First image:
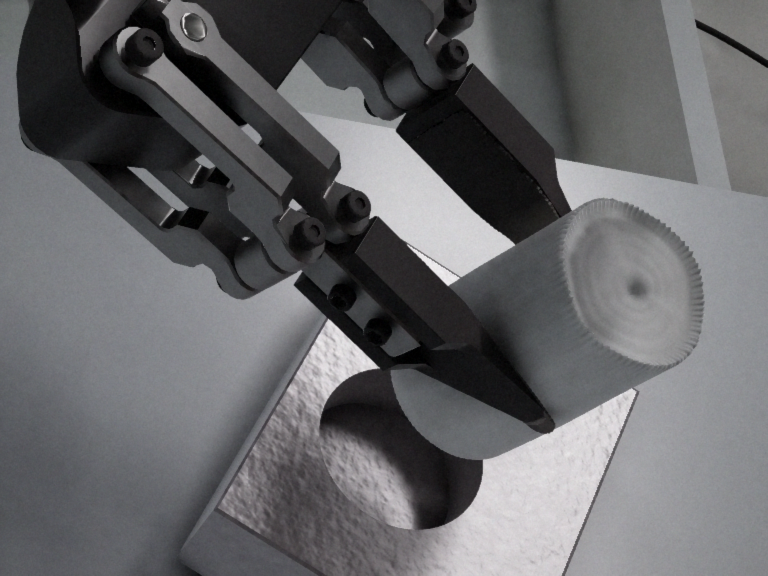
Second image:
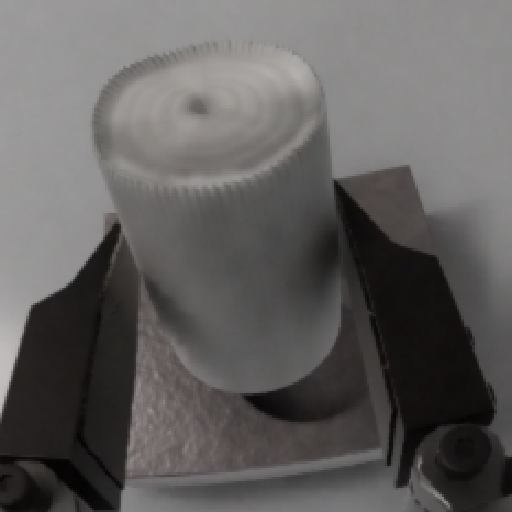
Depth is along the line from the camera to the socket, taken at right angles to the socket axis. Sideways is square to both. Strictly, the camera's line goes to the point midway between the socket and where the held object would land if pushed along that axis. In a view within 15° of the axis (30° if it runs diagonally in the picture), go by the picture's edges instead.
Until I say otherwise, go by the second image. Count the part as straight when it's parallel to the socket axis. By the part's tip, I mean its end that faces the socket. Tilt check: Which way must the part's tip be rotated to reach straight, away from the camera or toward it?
The tip must be rotated 12° away from the camera.
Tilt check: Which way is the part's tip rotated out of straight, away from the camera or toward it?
The tip is rotated 12° toward the camera.
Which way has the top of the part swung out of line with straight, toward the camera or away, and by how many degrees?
Away from the camera, 12°
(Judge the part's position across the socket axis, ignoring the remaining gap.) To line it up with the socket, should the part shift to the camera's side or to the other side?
the camera's side
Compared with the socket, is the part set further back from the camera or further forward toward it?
Further back
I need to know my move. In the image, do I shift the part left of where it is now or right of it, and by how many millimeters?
Right of it, 10.4 mm
